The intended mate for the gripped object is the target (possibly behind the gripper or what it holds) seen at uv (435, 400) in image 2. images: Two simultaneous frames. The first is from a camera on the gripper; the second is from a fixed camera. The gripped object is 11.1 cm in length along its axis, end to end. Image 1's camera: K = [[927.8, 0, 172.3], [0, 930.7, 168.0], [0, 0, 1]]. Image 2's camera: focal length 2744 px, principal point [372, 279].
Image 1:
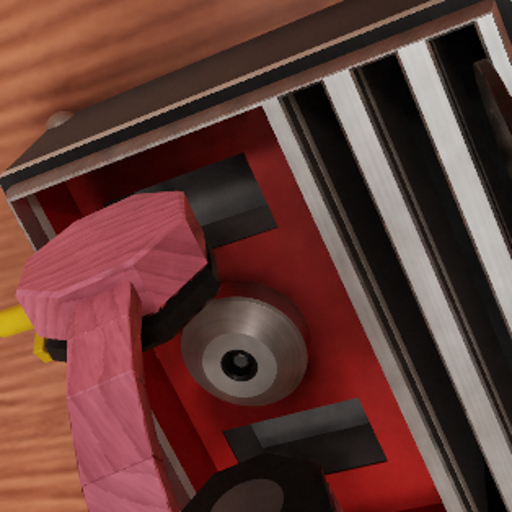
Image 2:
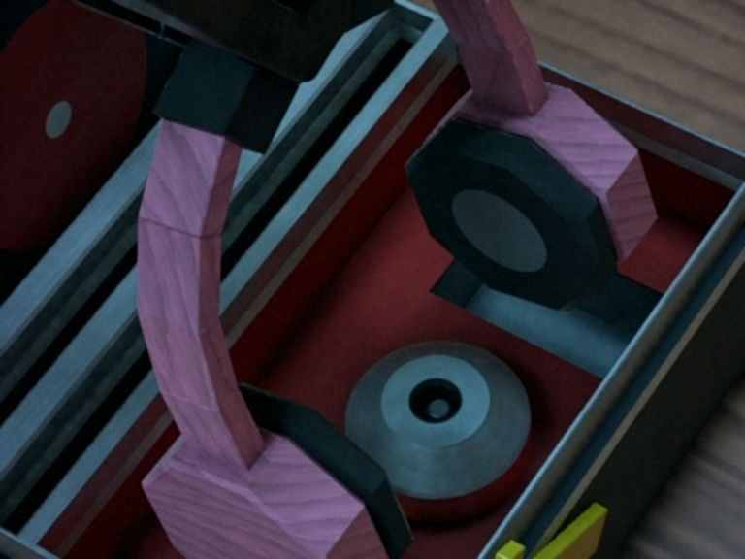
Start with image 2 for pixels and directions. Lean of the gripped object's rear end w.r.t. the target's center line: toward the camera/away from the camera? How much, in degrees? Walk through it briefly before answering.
If it were straight, the gripped object would be seen about 32° from end-on
It's seen about 44° from end-on
Its rear end leans 44 - 32 = 12° away from the camera, so its leading end points toward the camera
Answer: Away, 12°
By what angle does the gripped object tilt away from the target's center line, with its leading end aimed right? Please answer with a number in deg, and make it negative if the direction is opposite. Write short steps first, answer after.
Leading end at [438, 419]
50 mm back along its center line: [367, 244]
If it were straight, that would be at [421, 274]
The difference has a component of 50.1 px left
At about 5.47 px/mm, that's 50.1 / 5.47 = 9.2 mm
Its rear end leans asin(9.2 / 50) = 11° that way, so its leading end points right
Answer: +11
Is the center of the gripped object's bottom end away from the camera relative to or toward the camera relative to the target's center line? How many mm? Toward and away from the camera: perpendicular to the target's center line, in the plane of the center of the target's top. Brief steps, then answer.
Image 2: leading end at [438, 419], target at [435, 400]
Image 1: leading end at [191, 370], target at [239, 365]
Let g be the gap along the axis, d the offset away from image 2's camera, and s the offset to the right in image 2
s ≈ 0.2 mm
In image 2 it looks -3.8 mm out along the axis: 0.54 g + 0.84 d = -3.8
In image 1 it looks -12.1 mm across the axis (right is positive): 0.98 d - 0.22 s = -12.1
Solving: g = 12.1 mm, d = -12.3 mm
Answer: Toward, 12.3 mm
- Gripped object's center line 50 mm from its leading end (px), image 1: [199, 484]
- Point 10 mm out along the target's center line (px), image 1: [233, 386]
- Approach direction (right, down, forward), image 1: [0.24, -0.38, 0.89]
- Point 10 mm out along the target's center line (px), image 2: [432, 374]
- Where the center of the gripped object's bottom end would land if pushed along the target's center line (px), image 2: [442, 452]
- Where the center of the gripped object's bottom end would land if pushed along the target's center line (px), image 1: [201, 345]
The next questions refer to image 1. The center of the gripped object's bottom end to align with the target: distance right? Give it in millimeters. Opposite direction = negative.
+12.2
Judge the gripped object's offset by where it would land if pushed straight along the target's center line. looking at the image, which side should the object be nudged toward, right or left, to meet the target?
right
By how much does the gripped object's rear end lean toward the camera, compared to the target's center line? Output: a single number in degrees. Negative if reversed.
+9
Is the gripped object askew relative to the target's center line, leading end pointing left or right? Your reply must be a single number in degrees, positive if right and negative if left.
-13
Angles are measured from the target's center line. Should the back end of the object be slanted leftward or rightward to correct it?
It should be slanted leftward.
